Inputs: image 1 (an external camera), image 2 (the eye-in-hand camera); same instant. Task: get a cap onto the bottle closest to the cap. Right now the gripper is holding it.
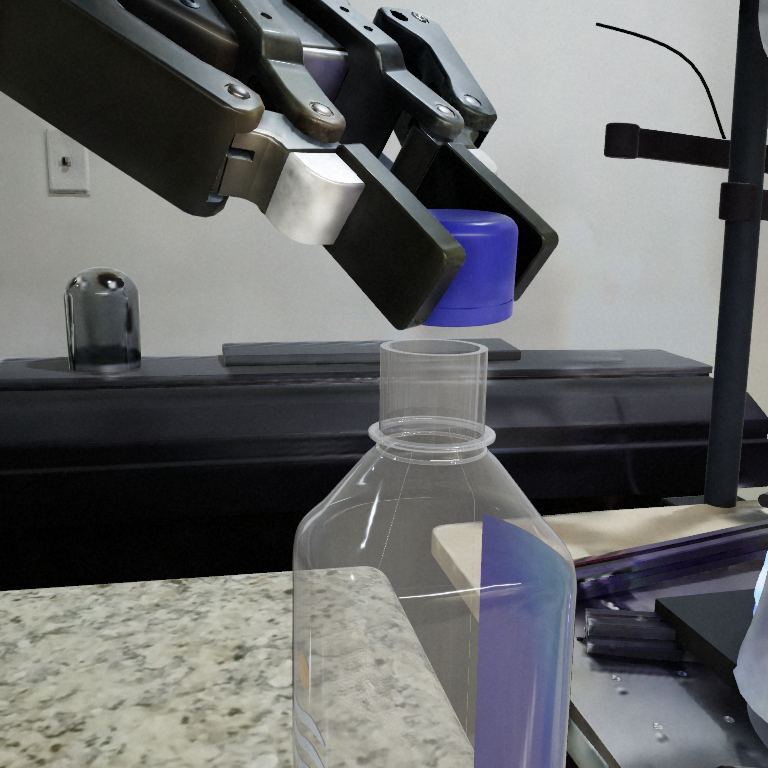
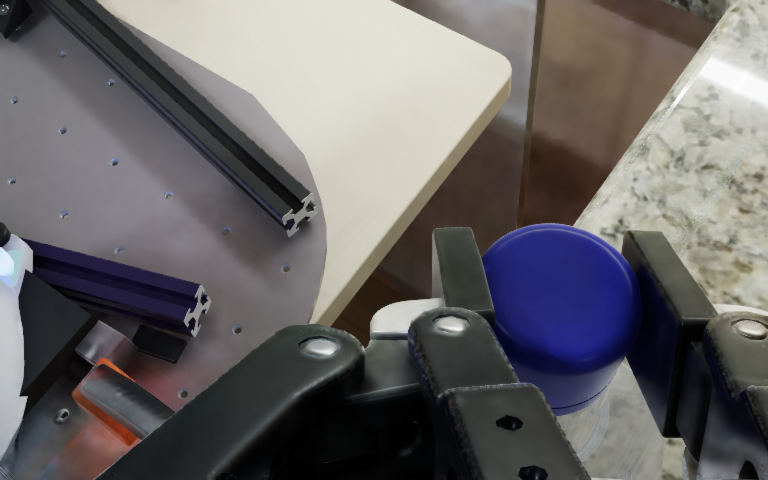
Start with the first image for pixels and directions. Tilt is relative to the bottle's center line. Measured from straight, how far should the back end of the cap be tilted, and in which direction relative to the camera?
7°, away from the camera
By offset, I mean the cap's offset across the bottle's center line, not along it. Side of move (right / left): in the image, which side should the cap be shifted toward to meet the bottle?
Left
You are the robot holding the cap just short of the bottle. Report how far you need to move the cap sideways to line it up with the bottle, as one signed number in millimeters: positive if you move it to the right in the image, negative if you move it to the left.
-3 mm
